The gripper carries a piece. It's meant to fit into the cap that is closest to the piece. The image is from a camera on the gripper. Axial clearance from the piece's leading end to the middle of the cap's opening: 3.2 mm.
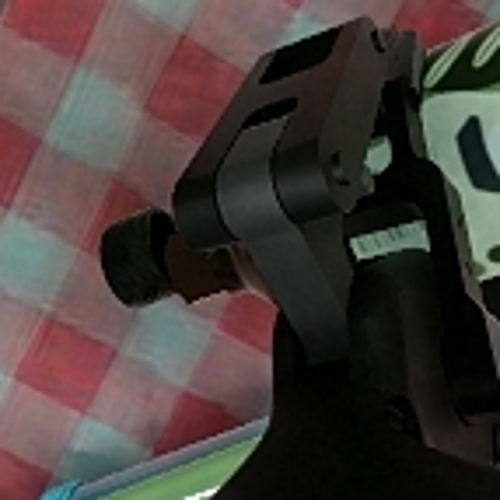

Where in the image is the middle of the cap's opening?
(169, 247)

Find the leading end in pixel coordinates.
(183, 268)

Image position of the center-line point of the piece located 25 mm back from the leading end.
(254, 240)

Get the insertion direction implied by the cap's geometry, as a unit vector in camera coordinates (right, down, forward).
[-0.91, 0.41, 0.11]

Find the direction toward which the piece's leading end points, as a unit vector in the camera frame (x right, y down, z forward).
[-0.90, 0.39, 0.18]

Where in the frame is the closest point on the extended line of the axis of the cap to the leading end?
(178, 243)

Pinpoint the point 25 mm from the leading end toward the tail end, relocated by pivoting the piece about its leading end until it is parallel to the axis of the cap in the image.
(255, 238)

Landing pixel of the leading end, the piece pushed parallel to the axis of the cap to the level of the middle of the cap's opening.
(174, 272)

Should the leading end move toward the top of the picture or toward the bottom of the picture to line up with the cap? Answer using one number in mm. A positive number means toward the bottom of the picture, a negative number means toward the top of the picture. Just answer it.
-7.9

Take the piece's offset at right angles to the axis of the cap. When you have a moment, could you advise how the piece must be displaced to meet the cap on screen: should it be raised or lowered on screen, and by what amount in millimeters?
Raised, 7.9 mm

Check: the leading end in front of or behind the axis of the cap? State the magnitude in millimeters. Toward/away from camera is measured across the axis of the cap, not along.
Unclear from this view: somewhere between 5.0 mm in front and 7.0 mm behind. A closer look or another angle would help.
